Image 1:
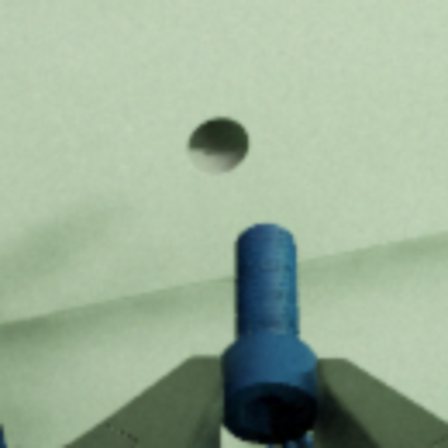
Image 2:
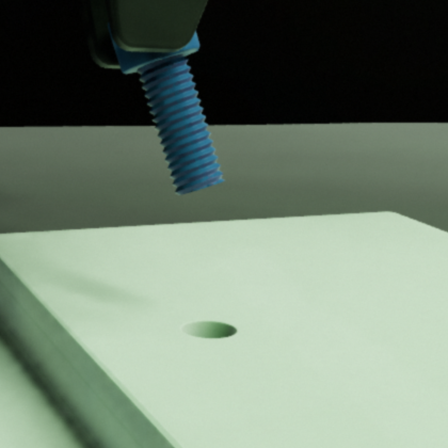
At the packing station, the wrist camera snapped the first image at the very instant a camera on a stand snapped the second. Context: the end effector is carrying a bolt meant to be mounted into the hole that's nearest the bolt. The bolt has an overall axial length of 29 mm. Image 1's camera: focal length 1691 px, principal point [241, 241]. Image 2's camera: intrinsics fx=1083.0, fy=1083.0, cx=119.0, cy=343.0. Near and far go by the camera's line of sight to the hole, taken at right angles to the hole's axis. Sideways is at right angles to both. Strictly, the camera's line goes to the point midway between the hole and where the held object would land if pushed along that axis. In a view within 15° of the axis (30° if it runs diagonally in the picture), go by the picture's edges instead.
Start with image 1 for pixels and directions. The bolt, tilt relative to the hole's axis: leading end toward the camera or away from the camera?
toward

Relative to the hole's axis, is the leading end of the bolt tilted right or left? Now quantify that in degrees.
right, 19.3°

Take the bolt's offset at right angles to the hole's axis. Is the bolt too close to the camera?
No.

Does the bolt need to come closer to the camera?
Yes.
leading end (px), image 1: [265, 244]
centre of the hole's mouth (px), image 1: [218, 147]
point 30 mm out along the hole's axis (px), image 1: [275, 251]
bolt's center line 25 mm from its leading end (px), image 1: [269, 392]
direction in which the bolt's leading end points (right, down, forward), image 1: [-0.01, -0.72, 0.69]
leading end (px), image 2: [200, 188]
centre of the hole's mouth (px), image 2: [208, 328]
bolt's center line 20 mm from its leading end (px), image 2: [163, 63]
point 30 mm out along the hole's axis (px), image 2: [217, 146]
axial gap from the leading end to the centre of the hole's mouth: 23.6 mm
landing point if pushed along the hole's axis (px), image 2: [194, 330]
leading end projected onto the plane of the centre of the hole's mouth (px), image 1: [221, 163]
